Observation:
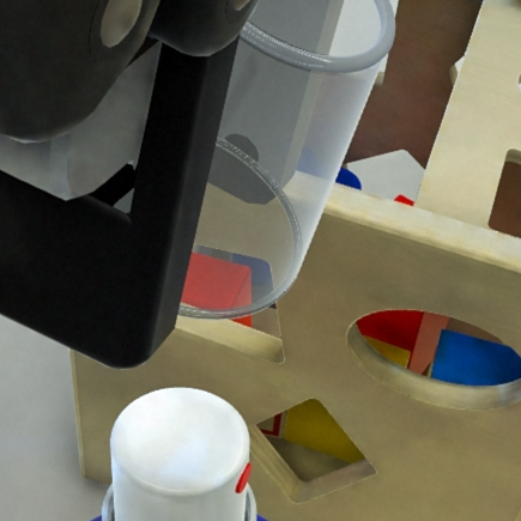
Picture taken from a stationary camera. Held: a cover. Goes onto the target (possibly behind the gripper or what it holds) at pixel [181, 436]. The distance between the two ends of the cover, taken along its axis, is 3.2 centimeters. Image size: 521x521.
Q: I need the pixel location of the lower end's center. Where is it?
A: (183, 217)
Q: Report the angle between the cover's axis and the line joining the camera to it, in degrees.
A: 44°
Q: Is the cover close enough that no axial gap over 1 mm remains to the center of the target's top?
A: No
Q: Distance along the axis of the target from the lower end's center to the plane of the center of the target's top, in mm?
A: 39 mm
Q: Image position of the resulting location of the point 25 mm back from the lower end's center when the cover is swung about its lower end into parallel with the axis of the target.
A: (187, 0)
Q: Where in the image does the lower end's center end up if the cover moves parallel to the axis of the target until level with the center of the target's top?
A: (178, 437)
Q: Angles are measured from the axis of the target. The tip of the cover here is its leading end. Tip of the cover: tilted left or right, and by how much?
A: Left by 16°
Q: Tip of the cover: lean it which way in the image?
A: Right
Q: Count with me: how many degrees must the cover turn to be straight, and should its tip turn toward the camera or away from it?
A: 6 degrees, toward the camera.
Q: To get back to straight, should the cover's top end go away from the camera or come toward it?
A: Away
